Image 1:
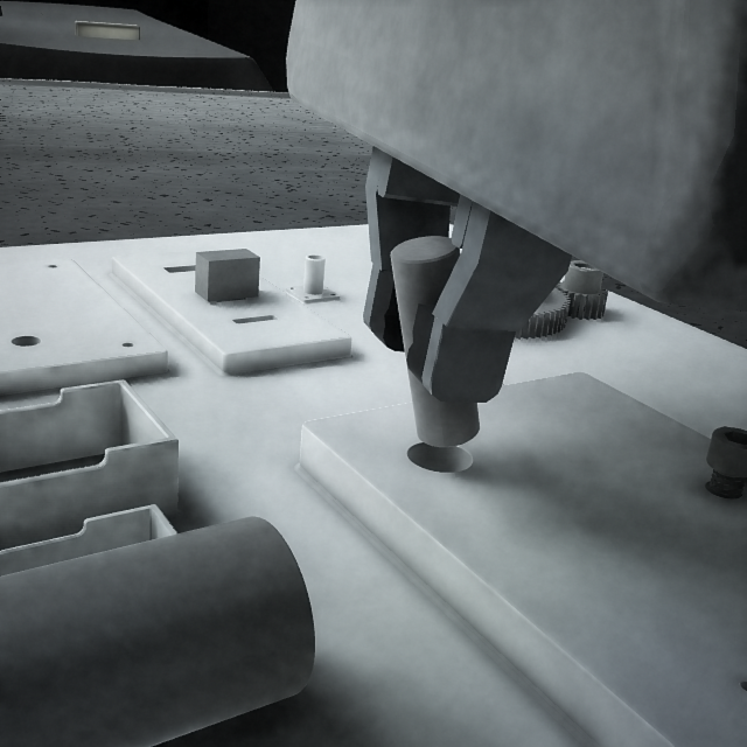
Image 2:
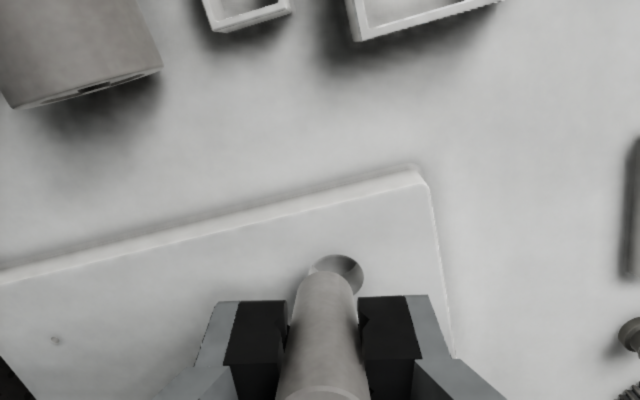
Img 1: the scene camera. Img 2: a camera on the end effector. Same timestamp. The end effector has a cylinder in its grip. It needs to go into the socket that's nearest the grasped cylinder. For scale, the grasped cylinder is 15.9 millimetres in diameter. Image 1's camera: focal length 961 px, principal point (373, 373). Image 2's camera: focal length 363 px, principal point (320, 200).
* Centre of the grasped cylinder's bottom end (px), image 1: (448, 431)
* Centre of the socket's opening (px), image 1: (439, 456)
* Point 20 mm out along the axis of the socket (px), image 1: (449, 385)
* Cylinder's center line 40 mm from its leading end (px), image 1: (429, 285)
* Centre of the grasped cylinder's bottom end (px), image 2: (324, 297)
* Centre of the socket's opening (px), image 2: (335, 278)
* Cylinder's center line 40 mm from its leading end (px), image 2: (323, 393)
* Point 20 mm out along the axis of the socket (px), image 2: (338, 325)
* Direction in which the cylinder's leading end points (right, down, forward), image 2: [0.02, -0.15, 0.99]
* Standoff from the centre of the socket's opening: 8.9 mm
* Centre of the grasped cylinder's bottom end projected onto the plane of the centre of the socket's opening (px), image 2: (324, 278)
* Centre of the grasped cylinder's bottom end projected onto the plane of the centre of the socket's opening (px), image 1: (444, 462)
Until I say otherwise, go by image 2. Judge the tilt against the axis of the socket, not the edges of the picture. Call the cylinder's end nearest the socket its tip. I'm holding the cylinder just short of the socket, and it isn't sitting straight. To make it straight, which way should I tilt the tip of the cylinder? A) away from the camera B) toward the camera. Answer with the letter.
B
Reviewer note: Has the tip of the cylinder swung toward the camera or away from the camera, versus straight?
The tip has swung 14.6° away from the camera.
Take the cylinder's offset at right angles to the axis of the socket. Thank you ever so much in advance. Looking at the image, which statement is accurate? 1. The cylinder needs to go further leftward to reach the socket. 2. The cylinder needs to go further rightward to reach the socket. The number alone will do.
2
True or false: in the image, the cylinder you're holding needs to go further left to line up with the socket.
False
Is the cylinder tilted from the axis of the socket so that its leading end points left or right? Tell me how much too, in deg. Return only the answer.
Right, 0.3°
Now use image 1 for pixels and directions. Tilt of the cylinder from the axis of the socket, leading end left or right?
Right
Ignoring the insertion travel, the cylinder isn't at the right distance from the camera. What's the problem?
It's too close to the camera.
